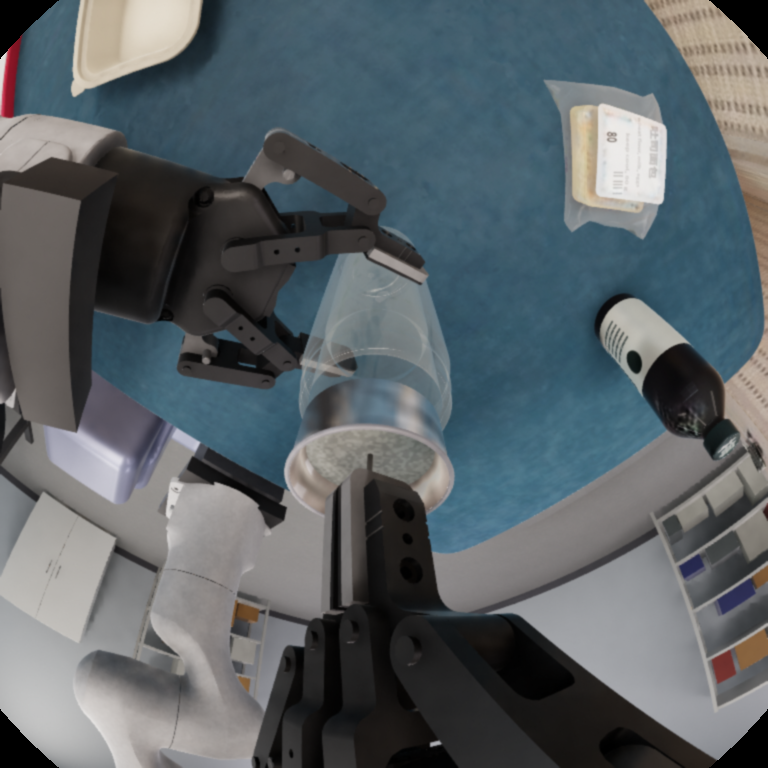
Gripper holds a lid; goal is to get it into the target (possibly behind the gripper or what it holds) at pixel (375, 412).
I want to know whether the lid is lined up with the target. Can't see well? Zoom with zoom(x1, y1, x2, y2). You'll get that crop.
zoom(270, 270, 540, 540)
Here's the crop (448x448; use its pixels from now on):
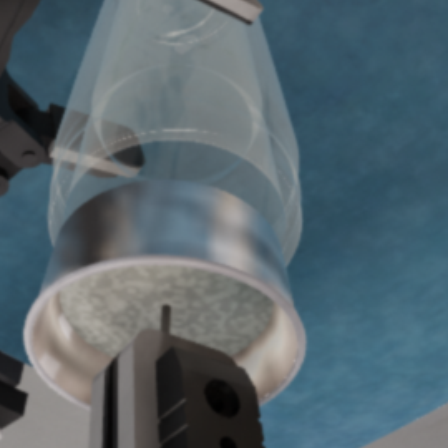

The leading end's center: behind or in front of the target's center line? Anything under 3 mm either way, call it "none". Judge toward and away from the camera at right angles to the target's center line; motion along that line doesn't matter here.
In front

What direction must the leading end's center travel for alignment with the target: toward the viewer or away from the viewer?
Away

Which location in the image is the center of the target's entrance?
[175, 235]

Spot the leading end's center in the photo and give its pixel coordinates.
[167, 272]

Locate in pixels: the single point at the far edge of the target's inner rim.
[172, 308]

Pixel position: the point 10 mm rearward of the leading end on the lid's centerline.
[166, 309]

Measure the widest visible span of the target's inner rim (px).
225 px

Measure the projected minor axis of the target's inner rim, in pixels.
165 px

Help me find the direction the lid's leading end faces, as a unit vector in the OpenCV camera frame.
[0.01, -0.61, 0.79]

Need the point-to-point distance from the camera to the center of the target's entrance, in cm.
13.8 cm

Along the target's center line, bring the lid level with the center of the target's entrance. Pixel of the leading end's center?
[170, 210]
